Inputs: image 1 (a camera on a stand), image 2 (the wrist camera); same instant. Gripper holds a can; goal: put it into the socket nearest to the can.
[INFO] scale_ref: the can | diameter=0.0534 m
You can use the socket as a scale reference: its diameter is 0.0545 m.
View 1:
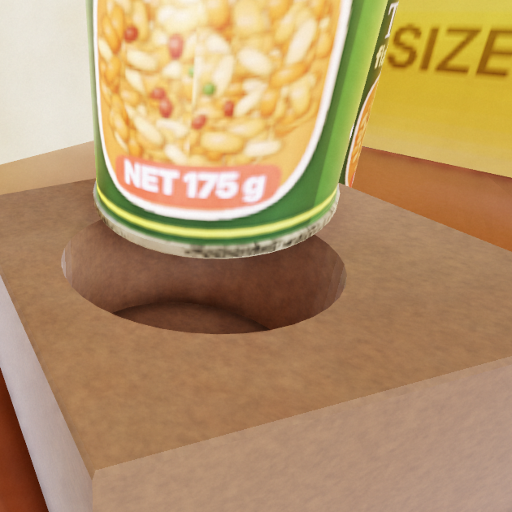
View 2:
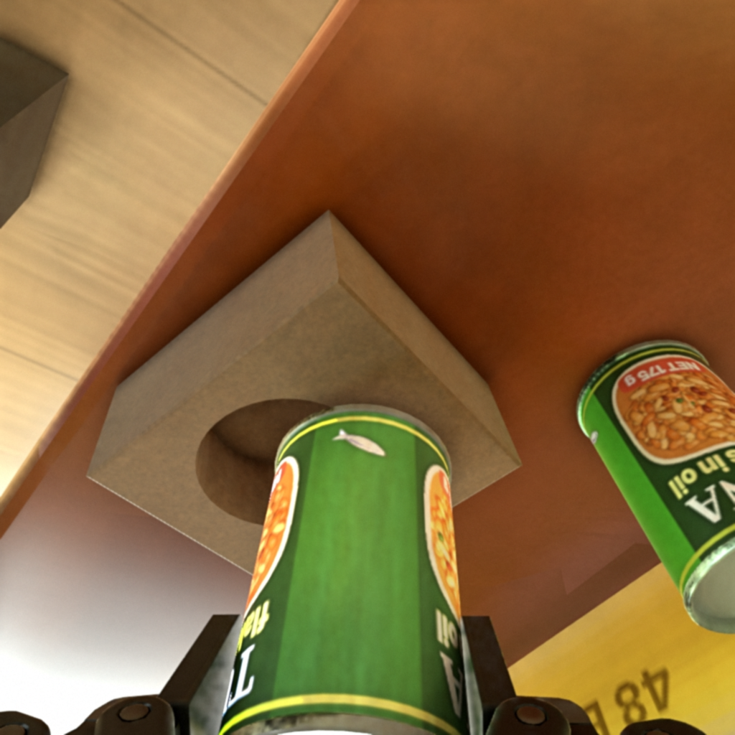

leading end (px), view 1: (207, 192)
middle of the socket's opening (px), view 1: (193, 255)
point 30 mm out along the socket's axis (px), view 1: (208, 103)
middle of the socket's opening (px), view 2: (285, 467)
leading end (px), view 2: (363, 470)
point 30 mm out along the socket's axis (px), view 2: (286, 545)
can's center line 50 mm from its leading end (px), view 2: (353, 618)
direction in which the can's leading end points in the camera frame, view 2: [0.04, -0.59, 0.81]
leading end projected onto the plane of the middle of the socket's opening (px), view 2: (361, 459)
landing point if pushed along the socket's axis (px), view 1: (205, 211)

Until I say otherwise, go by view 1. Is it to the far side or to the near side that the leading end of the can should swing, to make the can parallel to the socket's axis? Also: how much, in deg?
near side, 9°

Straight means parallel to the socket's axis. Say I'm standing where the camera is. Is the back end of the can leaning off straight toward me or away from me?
Toward

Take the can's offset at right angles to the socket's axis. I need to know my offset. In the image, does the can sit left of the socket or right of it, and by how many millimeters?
Right of it, 1.6 mm

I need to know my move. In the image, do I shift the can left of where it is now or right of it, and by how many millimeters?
Left of it, 1.6 mm

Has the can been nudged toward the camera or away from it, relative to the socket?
Away from it

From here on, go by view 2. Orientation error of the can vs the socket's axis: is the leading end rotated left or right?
right

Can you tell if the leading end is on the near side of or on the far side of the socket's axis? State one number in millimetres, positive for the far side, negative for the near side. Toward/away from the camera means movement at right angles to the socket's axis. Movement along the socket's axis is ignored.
-0.6

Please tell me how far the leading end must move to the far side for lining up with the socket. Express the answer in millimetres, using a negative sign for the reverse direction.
0.6
